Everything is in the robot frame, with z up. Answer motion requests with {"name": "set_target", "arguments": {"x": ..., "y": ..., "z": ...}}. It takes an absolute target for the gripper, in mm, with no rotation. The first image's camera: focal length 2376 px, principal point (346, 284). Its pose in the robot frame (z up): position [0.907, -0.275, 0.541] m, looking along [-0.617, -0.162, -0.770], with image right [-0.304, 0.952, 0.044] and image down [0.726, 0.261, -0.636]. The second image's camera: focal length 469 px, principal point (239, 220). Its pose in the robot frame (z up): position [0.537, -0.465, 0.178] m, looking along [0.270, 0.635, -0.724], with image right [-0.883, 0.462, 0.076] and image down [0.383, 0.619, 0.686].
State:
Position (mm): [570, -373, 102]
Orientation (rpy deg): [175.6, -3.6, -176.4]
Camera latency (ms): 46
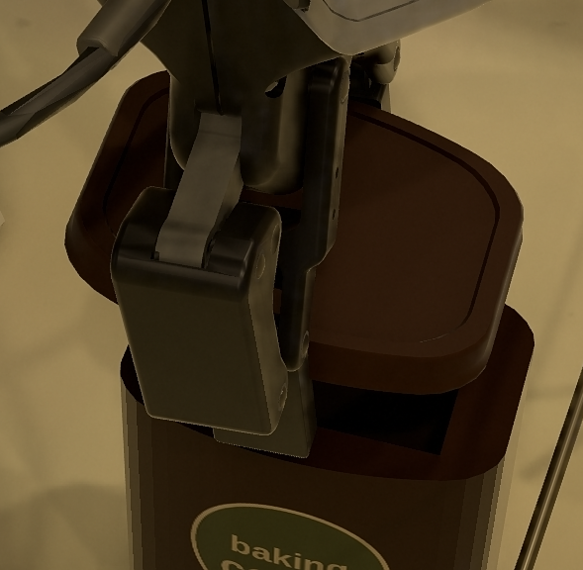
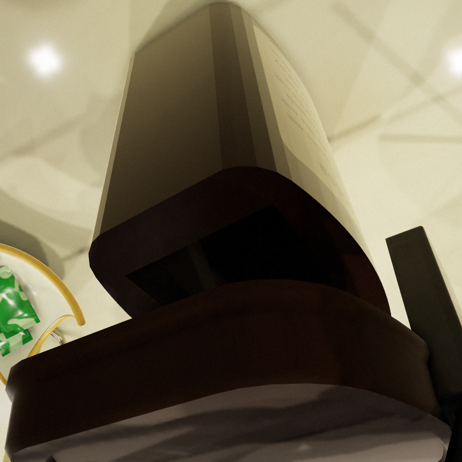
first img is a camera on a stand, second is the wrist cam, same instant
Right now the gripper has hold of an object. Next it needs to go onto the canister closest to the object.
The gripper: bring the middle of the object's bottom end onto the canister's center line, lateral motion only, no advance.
{"name": "set_target", "arguments": {"x": 574, "y": -363, "z": 102}}
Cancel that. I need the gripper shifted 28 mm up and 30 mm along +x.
{"name": "set_target", "arguments": {"x": 600, "y": -373, "z": 130}}
